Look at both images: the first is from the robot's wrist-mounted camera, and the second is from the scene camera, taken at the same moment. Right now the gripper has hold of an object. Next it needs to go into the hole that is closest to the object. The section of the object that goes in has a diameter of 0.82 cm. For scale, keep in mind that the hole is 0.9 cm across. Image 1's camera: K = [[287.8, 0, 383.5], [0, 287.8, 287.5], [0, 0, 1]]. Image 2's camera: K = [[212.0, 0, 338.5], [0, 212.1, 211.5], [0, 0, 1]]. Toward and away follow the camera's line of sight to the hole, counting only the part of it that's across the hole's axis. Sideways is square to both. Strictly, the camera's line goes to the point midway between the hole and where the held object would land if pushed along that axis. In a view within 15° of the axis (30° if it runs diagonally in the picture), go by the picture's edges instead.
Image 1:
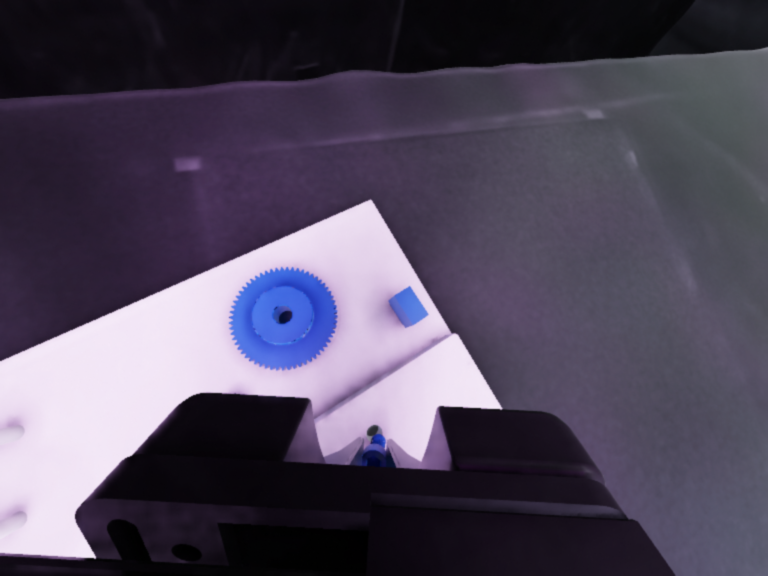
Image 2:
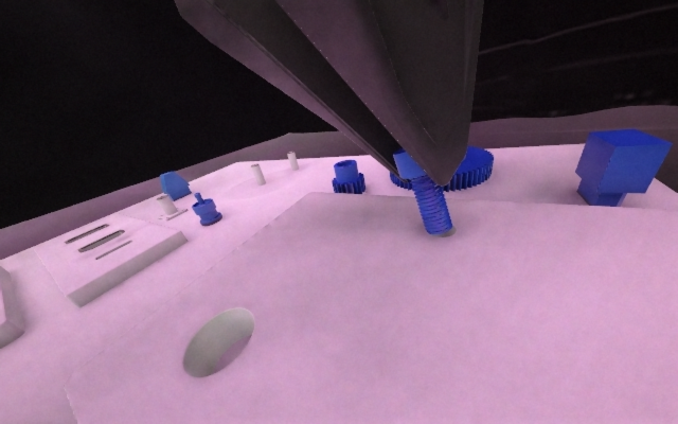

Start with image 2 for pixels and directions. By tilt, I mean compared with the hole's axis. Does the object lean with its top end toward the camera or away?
away

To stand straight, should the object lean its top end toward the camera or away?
toward

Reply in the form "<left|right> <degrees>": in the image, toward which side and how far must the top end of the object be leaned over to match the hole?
right 15

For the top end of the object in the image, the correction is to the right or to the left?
right

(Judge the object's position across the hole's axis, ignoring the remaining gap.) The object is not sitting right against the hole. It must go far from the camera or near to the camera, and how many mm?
Far from the camera, by 3.8 mm.

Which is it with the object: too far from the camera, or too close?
Too close to the camera, 3.8 mm.
